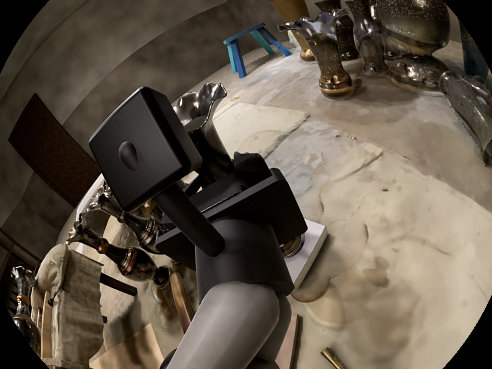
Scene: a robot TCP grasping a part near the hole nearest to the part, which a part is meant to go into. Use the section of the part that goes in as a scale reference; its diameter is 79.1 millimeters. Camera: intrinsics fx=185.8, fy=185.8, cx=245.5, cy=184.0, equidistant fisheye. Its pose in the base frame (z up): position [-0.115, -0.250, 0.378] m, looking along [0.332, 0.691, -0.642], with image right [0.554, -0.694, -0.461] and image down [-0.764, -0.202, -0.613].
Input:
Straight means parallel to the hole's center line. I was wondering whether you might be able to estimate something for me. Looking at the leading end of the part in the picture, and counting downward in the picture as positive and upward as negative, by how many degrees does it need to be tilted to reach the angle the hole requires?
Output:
+5°
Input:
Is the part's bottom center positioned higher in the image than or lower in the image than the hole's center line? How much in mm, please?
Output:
Unclear from this view: somewhere between 4.0 mm higher and 6.0 mm lower. I'd look again from closer, or from another side.
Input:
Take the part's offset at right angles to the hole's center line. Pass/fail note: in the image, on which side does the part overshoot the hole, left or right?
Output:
Left
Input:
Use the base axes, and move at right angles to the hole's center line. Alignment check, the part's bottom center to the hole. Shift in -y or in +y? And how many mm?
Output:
Hard to tell from this view: somewhere between 5.0 mm -y and 5.0 mm +y. A closer look or another angle would help.
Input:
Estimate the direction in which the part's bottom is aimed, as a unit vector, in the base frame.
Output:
[0.06, 0.07, -1.00]
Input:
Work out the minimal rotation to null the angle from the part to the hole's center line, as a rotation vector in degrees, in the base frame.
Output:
[-4, 3, 0]
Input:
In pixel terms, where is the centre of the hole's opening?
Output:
(285,239)
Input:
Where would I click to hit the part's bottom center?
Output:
(282,240)
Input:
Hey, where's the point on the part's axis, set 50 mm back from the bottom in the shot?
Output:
(274,231)
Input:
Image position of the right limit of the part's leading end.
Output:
(301,235)
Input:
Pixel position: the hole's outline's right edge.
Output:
(304,234)
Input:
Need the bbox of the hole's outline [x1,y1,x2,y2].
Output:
[266, 221, 305, 258]
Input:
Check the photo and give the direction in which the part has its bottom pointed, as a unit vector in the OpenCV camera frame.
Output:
[0.44, 0.56, 0.70]
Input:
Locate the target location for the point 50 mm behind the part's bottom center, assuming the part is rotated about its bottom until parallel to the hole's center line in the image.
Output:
(273,229)
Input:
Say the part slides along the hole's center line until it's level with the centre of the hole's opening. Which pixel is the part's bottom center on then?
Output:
(283,241)
